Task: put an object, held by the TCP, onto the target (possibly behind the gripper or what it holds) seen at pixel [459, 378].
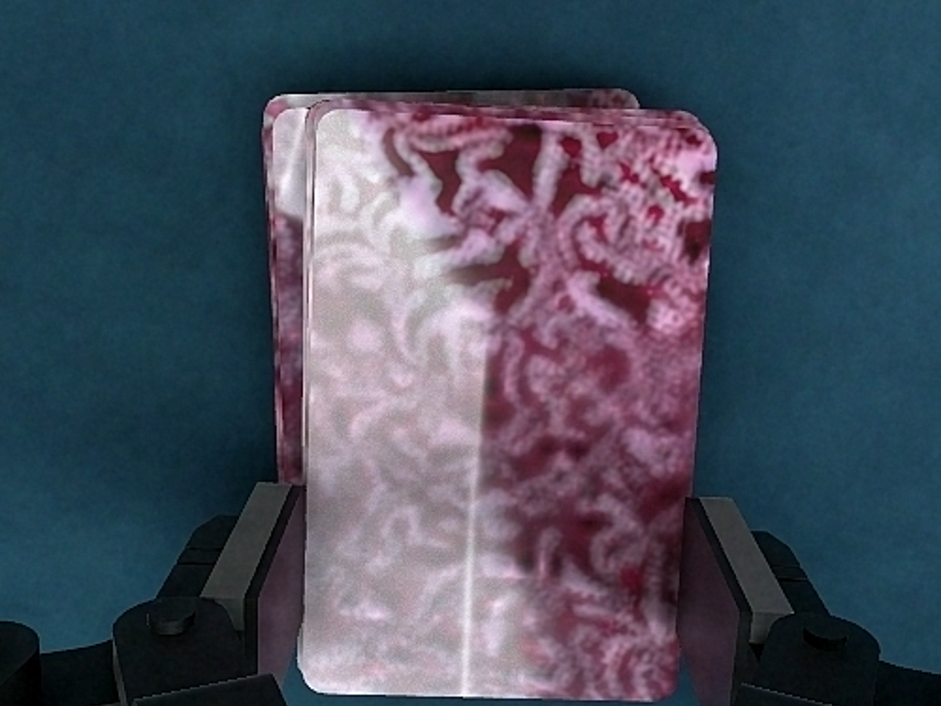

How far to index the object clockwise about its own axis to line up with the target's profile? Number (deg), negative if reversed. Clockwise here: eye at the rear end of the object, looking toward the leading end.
-1
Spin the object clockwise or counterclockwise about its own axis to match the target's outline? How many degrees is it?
Counterclockwise, 1°
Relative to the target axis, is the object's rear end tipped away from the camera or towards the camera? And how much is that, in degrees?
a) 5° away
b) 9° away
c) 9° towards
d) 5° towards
c
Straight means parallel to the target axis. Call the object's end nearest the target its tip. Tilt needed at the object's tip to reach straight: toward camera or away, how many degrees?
Toward, 9°
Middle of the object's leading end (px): (497,400)
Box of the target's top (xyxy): [261, 92, 652, 639]
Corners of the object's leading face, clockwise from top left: (303,99), (702,112), (675,675), (302,674)
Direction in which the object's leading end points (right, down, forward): [-0.05, -0.14, 0.99]
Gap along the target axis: 12.3 mm
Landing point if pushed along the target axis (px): (486,374)
